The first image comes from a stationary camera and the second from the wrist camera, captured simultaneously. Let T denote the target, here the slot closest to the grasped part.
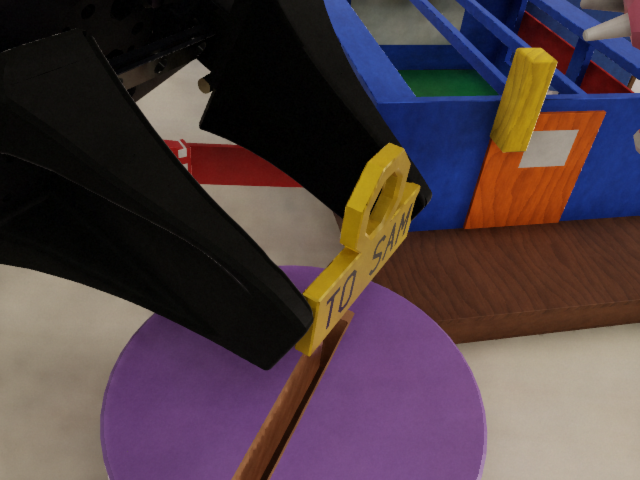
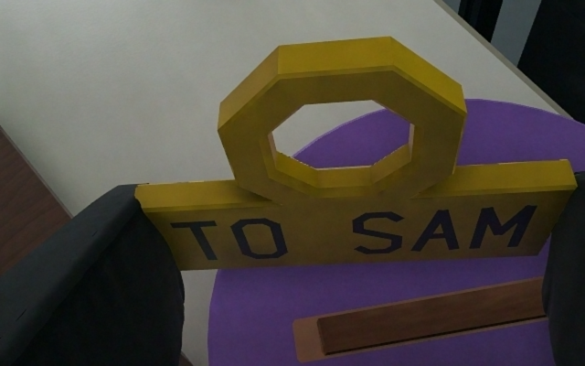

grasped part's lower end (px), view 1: (356, 286)
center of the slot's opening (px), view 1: (298, 390)
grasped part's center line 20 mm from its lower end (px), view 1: (371, 221)
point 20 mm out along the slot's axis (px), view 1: (304, 334)
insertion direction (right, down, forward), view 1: [-0.09, 0.77, 0.64]
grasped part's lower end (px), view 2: (349, 251)
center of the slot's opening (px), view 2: (476, 309)
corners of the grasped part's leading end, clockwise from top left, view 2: (176, 246), (533, 230), (539, 256), (173, 272)
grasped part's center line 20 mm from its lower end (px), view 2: (343, 170)
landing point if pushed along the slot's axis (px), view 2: (352, 300)
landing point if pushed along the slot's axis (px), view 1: (347, 341)
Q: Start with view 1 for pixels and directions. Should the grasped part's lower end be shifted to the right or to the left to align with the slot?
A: left
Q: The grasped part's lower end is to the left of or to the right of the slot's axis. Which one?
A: right
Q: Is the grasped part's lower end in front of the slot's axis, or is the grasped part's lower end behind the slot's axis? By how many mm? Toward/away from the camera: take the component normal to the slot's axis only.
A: 17 mm behind
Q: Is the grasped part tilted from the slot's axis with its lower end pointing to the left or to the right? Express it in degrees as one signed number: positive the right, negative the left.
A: -2
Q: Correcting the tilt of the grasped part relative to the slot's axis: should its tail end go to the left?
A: yes
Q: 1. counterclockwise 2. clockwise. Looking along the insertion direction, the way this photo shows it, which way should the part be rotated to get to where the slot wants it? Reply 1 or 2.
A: 1
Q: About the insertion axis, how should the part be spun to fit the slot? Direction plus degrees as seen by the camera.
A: CCW 8°
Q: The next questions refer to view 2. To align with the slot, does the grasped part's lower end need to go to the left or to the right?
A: right
